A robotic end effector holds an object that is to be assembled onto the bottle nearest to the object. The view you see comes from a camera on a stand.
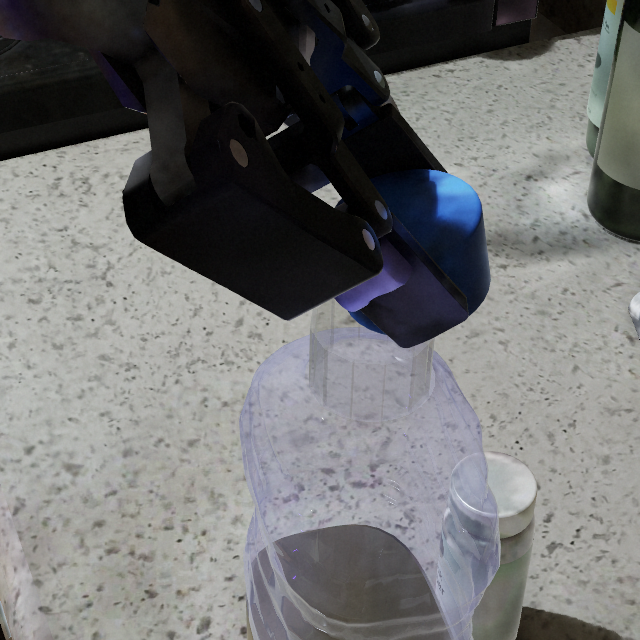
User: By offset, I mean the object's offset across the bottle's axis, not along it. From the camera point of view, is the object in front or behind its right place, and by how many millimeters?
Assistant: Behind, 6 mm
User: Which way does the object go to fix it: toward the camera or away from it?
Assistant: Toward the camera, 6 mm.
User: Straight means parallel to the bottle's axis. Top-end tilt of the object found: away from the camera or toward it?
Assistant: The top end is tilted 3° toward the camera.
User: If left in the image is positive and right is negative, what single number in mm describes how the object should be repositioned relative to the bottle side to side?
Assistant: +12 mm
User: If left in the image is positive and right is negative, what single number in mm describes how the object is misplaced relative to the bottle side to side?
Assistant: -12 mm
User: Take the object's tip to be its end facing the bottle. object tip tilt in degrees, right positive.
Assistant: 11
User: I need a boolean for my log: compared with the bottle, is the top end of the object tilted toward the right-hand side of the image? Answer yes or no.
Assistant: no
